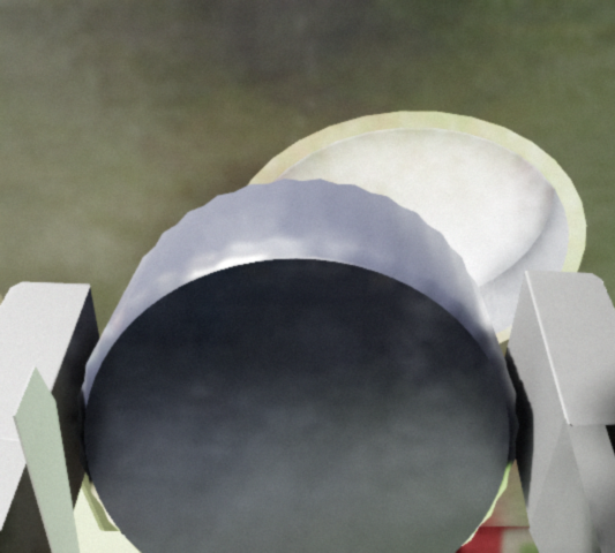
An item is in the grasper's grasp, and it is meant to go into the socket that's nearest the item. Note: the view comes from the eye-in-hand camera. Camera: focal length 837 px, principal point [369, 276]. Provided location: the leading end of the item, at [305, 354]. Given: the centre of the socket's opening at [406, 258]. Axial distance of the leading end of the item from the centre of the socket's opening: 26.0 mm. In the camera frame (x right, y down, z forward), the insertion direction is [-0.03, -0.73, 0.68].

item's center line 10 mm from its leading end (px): [302, 404]
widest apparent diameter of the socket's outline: 325 px
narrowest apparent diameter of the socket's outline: 229 px
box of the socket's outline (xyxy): [244, 127, 568, 356]
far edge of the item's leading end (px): [315, 501]
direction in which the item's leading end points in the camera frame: [-0.04, -0.41, 0.91]
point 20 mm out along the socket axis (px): [415, 372]
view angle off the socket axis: 46°
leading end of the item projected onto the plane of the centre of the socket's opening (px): [310, 196]

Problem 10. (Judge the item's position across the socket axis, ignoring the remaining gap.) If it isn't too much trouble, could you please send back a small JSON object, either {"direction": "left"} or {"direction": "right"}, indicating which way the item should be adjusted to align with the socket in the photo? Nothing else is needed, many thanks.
{"direction": "right"}

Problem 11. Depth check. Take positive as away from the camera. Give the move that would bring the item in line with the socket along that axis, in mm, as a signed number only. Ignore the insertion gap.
+12.0

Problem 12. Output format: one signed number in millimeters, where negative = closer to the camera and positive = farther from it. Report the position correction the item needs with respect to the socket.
12.0

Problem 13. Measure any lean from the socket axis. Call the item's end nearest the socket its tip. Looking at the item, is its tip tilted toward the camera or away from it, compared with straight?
away

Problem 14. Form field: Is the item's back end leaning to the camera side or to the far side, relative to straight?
The back end leans 22° to the camera side.

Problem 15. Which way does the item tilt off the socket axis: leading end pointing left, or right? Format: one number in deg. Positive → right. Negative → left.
-1
